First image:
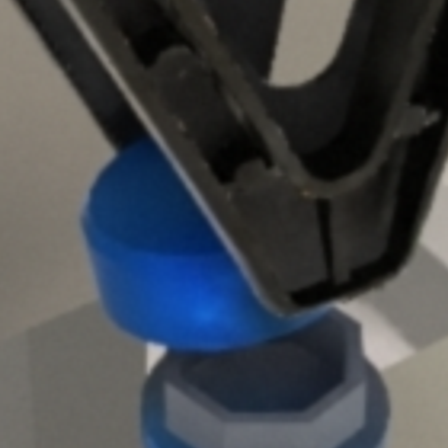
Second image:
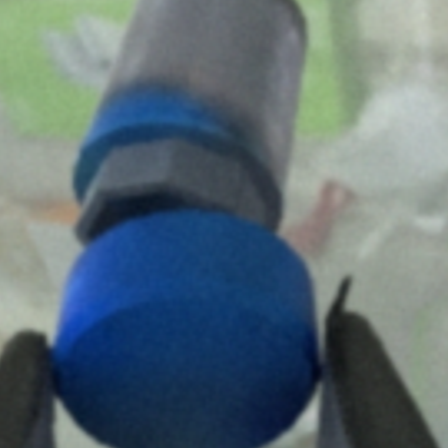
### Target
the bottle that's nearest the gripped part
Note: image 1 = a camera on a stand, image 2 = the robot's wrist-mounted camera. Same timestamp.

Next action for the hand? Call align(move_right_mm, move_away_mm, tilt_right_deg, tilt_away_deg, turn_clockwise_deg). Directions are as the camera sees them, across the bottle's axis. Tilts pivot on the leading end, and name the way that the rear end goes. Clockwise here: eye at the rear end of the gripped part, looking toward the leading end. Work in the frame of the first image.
align(3.5, -3.2, 10, -5, 0)
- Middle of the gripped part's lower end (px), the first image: [230, 265]
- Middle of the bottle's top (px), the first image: [265, 351]
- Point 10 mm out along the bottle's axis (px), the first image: [267, 273]
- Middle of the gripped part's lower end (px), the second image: [189, 304]
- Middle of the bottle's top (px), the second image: [164, 245]
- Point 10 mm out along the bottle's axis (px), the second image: [144, 324]
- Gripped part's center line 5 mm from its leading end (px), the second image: [188, 344]
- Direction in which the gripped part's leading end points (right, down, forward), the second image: [-0.04, -0.50, 0.87]
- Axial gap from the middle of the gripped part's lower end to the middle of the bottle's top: 8 mm
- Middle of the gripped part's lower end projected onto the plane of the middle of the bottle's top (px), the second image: [203, 240]
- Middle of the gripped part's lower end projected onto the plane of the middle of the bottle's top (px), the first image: [229, 328]
